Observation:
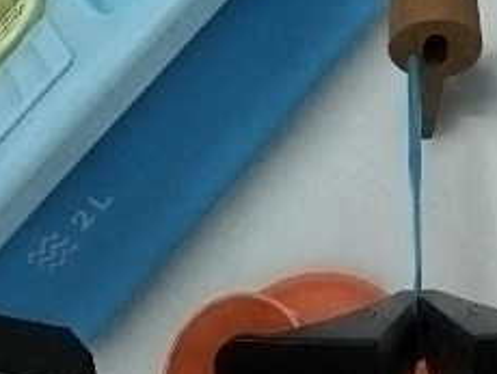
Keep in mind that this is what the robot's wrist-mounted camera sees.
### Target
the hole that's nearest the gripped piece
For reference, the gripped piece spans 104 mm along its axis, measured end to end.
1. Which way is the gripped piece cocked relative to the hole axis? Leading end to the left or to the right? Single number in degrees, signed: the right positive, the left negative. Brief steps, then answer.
Leading end at [412, 57]
50 mm back along its center line: [415, 187]
If it were straight, that would be at [416, 187]
The difference has a component of 0.8 px to the left
At about 3.39 px/mm, that's 0.8 / 3.39 = 0.2 mm
Its back end leans asin(0.2 / 50) = 0° that way
So: 0
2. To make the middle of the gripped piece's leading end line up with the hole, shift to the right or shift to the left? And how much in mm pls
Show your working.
Leading end at [412, 57], hole at [435, 50]
Gap along the axis ≈ 1.6 mm
Pushed straight in, it lands at [412, 54]
Its miss has a component of 22.9 px to the left
Scale that way ≈ 2.94 px/mm
Offset = 22.9 / 2.94 = 7.8 mm
So: Right, 7.8 mm
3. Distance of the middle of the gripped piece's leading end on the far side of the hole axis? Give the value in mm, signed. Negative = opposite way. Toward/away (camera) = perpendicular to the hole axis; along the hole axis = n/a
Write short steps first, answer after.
Leading end at [412, 57], hole at [435, 50]
Gap along the axis ≈ 1.6 mm
Pushed straight in, it lands at [412, 54]
Its miss has a component of 2.5 px further from the camera
Scale that way ≈ 1.84 px/mm
Offset = 2.5 / 1.84 = 1.4 mm
So: 1.4
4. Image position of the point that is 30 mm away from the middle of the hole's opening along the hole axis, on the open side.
[439, 124]
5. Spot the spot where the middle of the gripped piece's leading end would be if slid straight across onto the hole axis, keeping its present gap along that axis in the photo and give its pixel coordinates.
[435, 54]
